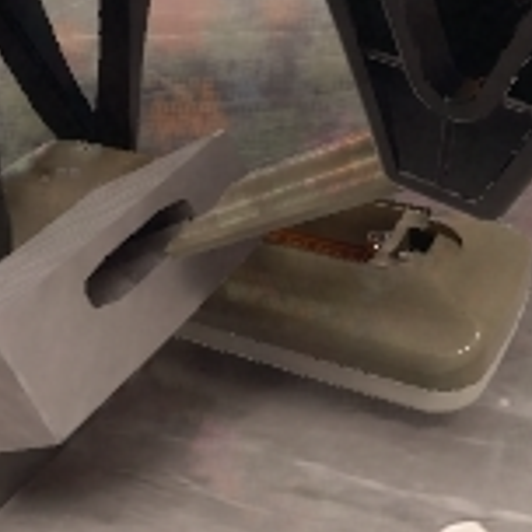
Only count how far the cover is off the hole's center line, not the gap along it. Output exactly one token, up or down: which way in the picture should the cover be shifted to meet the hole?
down
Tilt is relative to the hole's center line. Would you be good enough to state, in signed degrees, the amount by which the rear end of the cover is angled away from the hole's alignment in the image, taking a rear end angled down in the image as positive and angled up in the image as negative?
+2°
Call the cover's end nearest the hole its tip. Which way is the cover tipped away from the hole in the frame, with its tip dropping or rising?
rising
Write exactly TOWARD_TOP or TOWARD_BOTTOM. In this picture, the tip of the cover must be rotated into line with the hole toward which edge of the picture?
TOWARD_BOTTOM
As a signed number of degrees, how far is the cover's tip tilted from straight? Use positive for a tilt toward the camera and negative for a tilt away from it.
-4°
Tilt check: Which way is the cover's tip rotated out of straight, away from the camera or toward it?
The tip is rotated 4° away from the camera.
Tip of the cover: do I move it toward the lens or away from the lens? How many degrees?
Toward the lens, 4°
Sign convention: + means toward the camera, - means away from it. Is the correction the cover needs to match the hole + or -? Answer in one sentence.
The correction is +.
